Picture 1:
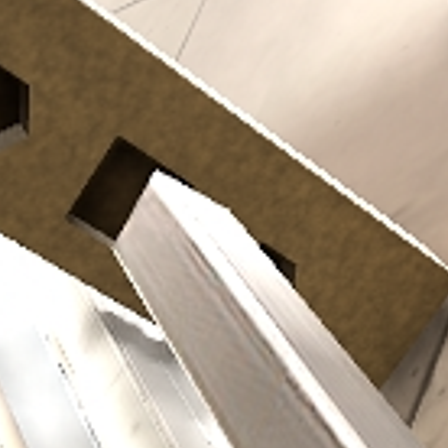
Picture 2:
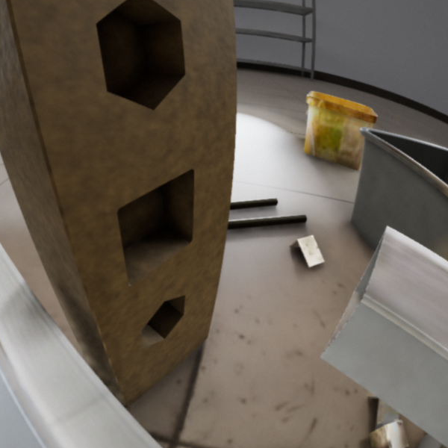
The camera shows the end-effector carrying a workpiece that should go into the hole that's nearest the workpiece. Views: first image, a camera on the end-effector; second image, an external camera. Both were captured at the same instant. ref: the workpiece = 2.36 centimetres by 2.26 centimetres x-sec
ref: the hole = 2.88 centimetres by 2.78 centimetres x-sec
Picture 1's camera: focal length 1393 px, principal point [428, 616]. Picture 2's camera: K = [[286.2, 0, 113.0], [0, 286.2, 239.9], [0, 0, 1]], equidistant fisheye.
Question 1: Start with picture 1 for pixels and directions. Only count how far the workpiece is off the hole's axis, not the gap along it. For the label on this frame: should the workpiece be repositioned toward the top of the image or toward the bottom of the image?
Bottom
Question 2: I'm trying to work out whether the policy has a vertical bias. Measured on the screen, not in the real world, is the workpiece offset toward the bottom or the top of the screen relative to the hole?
Top
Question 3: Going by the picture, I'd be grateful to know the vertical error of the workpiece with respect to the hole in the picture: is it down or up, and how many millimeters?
Up, 10.2 mm
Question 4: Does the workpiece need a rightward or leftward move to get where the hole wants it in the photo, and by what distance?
Rightward, 0.9 mm
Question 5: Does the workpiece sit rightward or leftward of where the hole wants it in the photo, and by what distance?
Leftward, 0.9 mm
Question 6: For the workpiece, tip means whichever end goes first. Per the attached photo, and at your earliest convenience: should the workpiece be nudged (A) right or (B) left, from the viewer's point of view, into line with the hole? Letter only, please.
A
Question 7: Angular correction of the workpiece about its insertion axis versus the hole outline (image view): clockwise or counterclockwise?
clockwise
